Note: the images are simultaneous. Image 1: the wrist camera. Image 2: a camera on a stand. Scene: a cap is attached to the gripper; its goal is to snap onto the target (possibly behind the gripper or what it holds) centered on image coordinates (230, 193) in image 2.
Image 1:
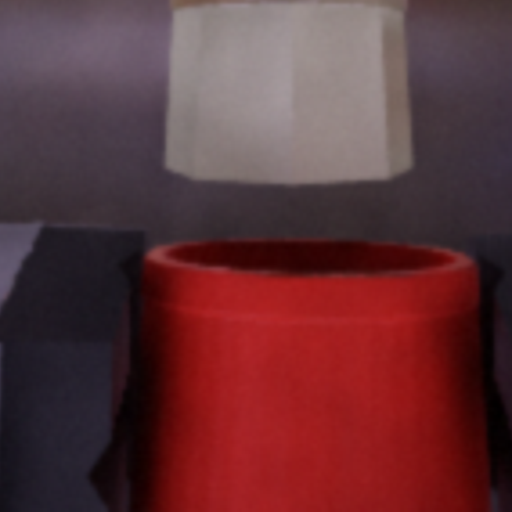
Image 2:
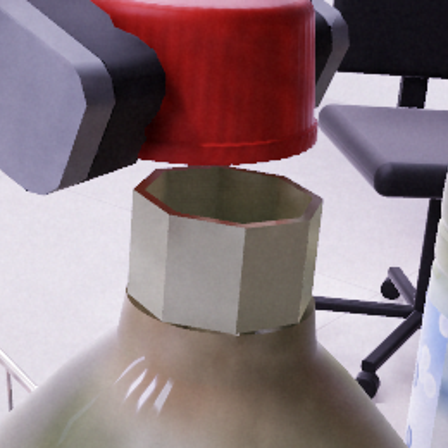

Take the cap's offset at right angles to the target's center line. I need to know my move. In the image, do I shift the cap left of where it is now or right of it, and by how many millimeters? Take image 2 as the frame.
Right of it, 4.2 mm
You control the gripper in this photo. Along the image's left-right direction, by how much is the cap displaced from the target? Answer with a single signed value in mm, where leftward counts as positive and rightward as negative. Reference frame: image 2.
+4.2 mm
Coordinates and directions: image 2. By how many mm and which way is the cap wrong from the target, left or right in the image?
4.2 mm left
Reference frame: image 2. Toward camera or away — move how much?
5.3 mm toward the camera.
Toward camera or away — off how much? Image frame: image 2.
5.3 mm away from the camera.
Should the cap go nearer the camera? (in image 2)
Yes
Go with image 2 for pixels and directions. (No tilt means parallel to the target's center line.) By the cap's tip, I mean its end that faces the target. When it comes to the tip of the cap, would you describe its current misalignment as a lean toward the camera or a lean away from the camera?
Toward
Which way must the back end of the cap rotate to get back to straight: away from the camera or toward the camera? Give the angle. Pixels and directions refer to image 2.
Toward the camera, 2°
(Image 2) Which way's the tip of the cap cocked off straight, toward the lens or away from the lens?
Toward
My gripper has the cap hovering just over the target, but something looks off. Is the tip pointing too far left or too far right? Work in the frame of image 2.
Too far right.
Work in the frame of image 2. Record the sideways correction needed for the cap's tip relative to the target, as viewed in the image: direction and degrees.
Left, 4°
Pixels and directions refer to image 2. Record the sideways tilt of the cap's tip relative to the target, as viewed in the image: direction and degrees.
Right, 4°
